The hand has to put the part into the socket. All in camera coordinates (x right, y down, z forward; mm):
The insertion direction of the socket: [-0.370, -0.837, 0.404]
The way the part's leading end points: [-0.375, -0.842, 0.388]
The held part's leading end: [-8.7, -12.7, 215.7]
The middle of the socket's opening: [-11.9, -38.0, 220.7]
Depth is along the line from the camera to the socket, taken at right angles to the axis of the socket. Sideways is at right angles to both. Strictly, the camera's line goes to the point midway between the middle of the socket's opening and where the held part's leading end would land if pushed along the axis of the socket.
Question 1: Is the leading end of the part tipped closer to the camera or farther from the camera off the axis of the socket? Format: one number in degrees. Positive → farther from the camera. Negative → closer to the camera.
-1.0

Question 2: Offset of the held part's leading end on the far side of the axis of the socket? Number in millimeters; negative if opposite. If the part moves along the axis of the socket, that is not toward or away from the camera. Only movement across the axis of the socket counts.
5.2

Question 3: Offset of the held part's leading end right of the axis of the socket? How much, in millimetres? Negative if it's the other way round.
-7.3
